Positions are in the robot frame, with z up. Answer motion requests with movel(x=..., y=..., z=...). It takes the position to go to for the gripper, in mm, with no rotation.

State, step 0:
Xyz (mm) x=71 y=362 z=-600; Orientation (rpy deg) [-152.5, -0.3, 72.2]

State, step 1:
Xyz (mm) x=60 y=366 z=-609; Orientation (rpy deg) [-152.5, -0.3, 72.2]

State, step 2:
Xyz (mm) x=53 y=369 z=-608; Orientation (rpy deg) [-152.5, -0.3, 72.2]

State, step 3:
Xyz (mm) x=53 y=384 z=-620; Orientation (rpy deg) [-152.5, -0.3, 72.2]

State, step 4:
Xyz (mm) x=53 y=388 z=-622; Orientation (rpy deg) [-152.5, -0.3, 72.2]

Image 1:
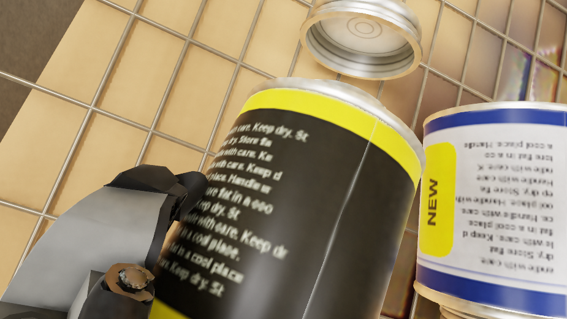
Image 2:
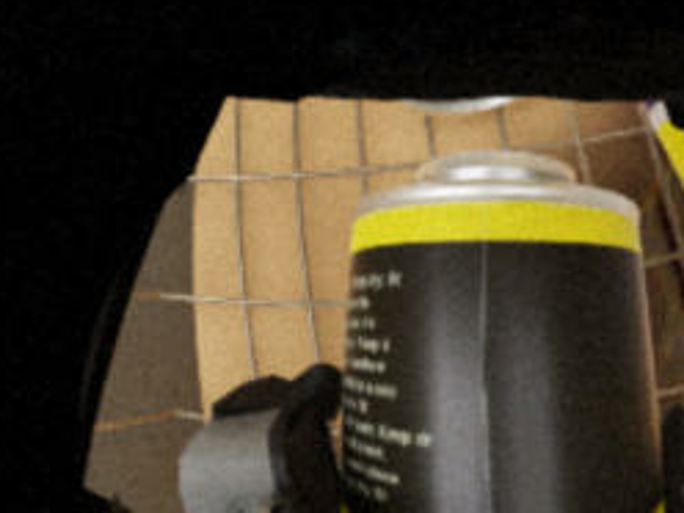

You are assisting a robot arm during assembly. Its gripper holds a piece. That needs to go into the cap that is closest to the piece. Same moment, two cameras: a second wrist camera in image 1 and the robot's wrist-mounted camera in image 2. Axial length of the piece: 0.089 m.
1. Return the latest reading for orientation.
[-152.5, -0.3, 72.2]
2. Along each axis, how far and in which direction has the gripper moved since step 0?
x=-18 y=26 z=-22
